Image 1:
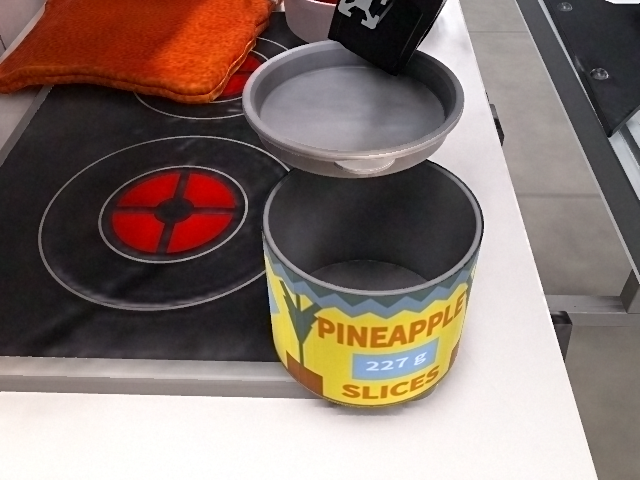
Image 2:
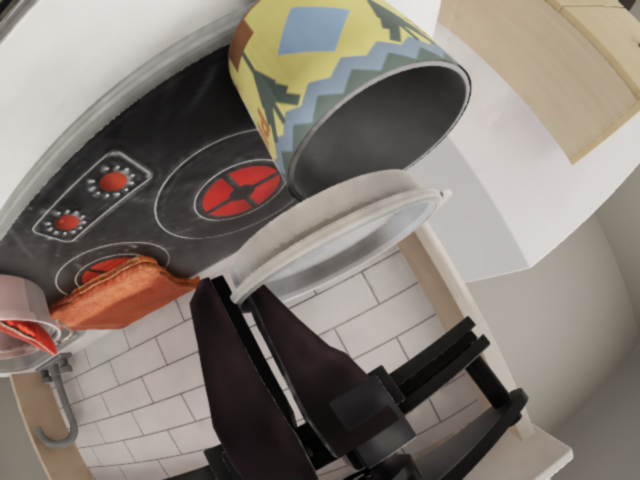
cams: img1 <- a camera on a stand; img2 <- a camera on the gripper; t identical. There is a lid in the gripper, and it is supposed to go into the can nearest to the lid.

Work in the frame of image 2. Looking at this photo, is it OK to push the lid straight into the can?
No. Move the lid 28.5 mm to the right. Then guide it straight in.
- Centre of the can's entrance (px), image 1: (371, 213)
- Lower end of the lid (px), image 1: (352, 118)
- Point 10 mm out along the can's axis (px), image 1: (372, 185)
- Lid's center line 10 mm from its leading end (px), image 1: (352, 89)
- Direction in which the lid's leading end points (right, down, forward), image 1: [0.02, 0.72, 0.69]
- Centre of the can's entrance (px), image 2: (386, 144)
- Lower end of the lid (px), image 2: (325, 232)
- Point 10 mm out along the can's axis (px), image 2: (405, 171)
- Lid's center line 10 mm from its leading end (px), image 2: (341, 263)
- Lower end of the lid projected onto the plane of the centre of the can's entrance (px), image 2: (304, 194)
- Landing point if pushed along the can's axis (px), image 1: (351, 154)
